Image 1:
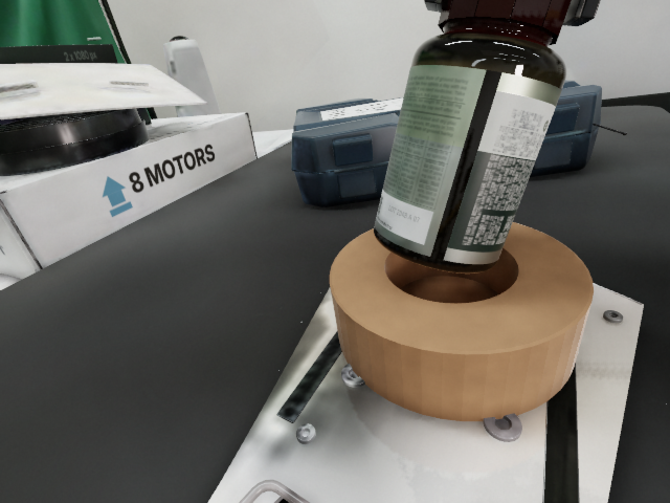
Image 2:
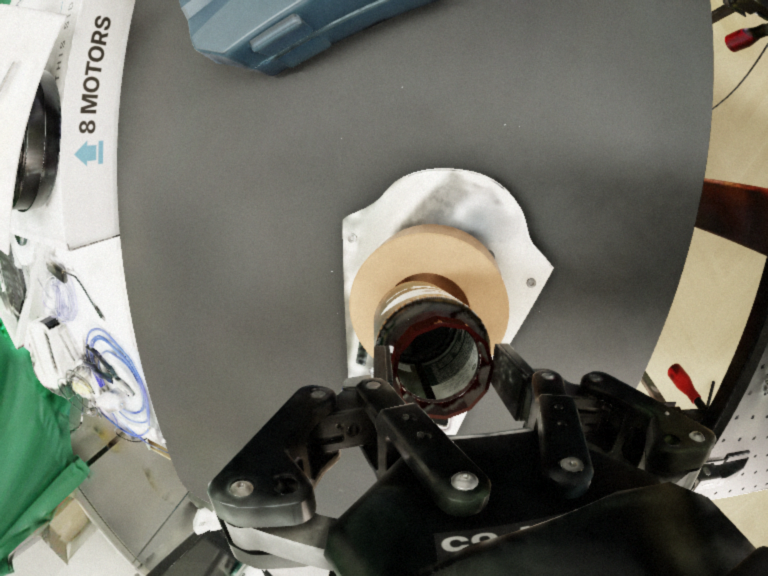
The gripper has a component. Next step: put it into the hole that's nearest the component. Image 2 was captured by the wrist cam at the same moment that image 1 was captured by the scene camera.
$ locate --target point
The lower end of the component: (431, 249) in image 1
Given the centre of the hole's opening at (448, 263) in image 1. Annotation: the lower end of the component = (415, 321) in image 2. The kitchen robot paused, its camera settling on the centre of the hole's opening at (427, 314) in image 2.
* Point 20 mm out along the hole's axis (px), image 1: (449, 230)
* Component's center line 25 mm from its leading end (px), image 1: (445, 203)
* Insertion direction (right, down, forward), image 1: [0.13, 0.86, 0.49]
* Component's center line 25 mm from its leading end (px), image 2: (419, 329)
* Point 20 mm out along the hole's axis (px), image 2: (424, 325)
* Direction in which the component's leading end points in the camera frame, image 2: [-0.03, -0.12, 0.99]
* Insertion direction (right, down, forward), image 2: [0.22, -0.33, 0.92]
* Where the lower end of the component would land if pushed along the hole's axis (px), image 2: (416, 316)
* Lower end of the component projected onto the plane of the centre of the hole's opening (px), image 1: (431, 265)
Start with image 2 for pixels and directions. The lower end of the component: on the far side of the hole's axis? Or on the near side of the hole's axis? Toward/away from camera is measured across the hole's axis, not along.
Far side
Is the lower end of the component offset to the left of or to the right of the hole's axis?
Left
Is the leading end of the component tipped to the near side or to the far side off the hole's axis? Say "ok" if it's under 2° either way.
Far side
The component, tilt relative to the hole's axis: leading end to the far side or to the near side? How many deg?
16° to the far side
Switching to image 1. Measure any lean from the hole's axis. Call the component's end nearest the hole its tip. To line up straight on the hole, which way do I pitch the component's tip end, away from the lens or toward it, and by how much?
Away from the lens, 12°
